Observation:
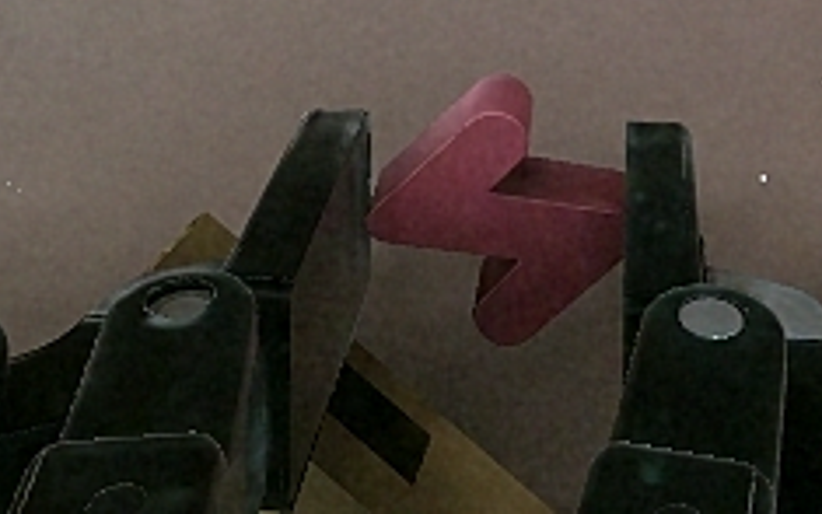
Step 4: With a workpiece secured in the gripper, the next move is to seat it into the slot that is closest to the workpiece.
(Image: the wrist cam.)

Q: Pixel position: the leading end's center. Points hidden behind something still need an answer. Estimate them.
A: [436, 269]
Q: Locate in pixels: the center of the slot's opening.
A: [336, 385]
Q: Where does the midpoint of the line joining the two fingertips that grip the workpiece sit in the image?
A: [507, 212]
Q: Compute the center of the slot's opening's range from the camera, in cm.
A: 17.5 cm
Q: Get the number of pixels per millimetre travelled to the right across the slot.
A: 9.2
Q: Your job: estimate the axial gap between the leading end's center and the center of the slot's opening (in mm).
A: 13.7 mm
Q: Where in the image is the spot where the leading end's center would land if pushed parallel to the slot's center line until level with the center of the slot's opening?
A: [362, 357]
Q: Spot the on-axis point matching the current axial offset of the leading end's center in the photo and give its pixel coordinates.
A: [413, 293]
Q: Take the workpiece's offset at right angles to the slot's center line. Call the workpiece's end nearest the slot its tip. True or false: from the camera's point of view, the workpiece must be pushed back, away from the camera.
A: False
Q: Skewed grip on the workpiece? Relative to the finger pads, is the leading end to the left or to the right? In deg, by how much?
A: Left, 44°
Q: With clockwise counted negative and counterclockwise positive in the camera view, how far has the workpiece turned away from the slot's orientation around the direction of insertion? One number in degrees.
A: +12°
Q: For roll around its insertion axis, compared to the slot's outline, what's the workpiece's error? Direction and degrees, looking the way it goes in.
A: Counterclockwise 12°
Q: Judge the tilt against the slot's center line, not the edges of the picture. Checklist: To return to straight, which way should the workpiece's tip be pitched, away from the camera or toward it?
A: The tip should be pitched 5° toward the camera.
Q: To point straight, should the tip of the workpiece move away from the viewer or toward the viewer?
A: toward
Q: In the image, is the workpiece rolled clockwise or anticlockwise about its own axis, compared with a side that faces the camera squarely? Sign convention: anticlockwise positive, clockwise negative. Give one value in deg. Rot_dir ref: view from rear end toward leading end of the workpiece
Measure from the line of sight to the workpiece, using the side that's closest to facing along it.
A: +23
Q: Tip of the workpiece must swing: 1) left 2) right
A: 2
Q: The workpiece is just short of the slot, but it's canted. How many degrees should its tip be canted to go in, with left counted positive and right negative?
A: -7°
